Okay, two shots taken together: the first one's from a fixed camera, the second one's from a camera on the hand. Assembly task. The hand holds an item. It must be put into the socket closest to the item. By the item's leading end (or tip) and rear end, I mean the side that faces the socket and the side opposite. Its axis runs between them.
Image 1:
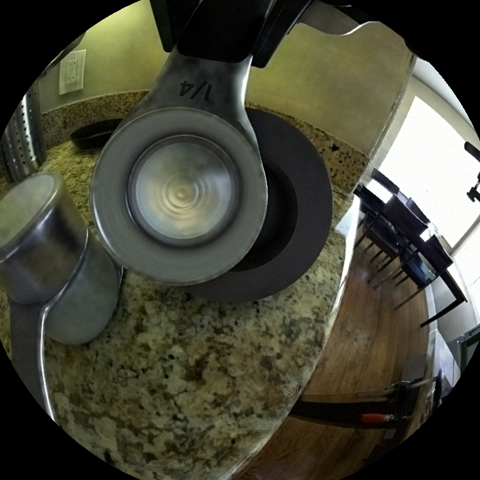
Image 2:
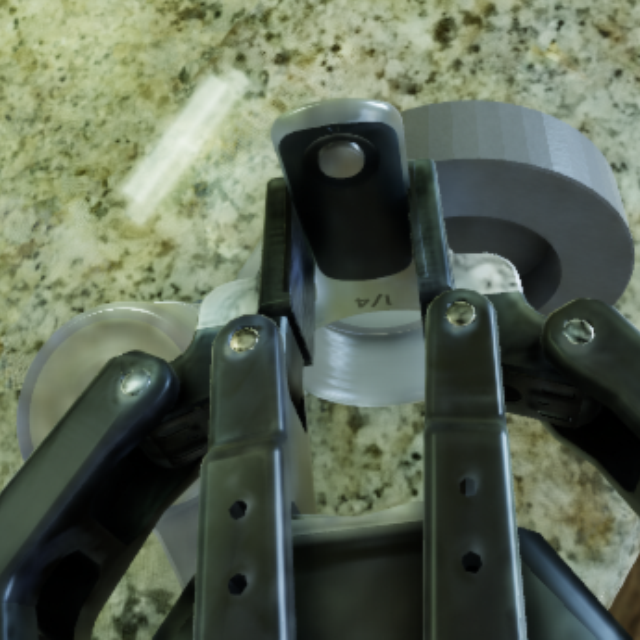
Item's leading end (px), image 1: (182, 192)
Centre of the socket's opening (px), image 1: (237, 214)
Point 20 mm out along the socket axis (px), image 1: (240, 225)
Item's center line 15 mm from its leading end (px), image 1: (176, 198)
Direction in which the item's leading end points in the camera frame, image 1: [-0.16, -0.39, 0.91]
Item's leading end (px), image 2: (382, 290)
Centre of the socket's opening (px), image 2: (465, 279)
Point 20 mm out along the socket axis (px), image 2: (468, 330)
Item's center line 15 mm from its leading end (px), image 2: (385, 331)
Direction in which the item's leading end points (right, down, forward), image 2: [-0.06, -0.74, 0.67]
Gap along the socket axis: 0.81 cm
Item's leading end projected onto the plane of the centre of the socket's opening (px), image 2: (383, 270)
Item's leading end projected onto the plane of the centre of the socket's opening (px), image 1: (186, 190)

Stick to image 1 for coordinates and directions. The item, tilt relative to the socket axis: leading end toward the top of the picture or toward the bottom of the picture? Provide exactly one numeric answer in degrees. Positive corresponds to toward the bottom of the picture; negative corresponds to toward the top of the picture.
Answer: -4

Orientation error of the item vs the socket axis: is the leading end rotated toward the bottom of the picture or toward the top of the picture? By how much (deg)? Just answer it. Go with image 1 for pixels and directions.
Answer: 4° up

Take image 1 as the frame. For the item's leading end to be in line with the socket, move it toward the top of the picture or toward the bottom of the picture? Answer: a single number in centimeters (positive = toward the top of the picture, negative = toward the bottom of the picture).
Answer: -1.24

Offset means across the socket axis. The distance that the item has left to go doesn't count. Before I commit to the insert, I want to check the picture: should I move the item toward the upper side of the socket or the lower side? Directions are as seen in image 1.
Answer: Move it toward the lower side in the picture.
